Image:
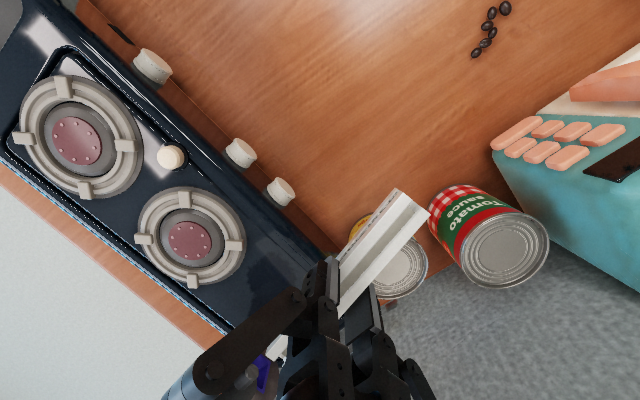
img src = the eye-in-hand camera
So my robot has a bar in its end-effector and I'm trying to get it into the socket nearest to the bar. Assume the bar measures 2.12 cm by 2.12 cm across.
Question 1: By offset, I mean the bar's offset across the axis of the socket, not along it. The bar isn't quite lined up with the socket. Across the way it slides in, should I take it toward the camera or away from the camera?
away
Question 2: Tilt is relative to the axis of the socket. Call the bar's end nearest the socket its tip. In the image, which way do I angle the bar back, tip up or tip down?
Tip up
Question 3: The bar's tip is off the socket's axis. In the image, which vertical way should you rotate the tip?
Up
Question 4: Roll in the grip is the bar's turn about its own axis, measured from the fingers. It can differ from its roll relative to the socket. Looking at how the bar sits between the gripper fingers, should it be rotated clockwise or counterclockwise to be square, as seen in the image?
Counterclockwise
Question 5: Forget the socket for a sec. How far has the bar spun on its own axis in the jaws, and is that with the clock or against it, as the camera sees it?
9 degrees with the clock
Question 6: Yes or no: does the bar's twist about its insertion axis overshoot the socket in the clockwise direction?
Yes
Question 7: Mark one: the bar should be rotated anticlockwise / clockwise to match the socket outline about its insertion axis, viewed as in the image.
anticlockwise
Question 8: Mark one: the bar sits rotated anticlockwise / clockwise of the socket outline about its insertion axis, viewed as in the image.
clockwise
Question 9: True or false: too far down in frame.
True
